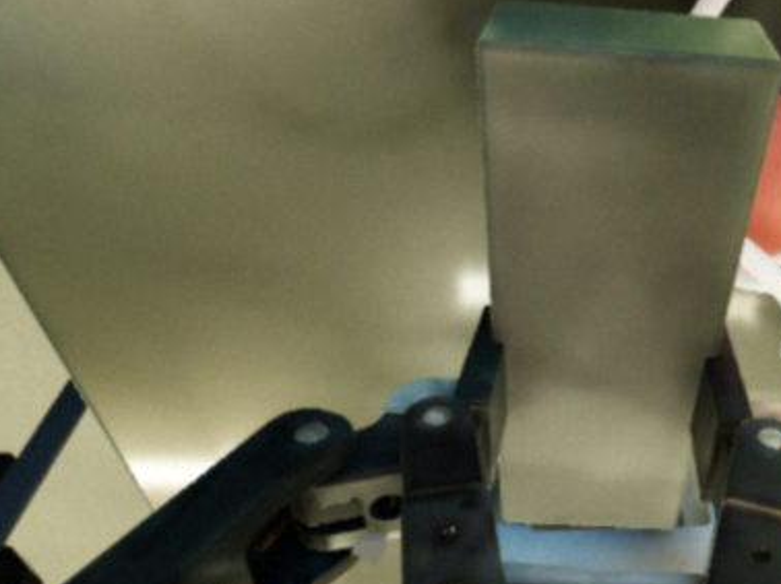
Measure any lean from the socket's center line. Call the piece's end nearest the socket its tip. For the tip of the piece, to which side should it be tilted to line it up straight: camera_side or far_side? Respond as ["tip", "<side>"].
["tip", "far_side"]
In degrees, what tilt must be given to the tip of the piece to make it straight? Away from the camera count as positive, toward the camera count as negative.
+4°
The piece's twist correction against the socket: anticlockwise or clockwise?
The twist correction is anticlockwise.
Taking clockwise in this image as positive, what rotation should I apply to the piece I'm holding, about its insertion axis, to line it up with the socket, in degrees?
-5°
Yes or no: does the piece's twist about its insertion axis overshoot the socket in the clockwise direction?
Yes
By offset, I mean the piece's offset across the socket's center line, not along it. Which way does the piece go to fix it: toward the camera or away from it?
Away from the camera, 3.7 mm.
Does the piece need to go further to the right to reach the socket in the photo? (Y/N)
Y
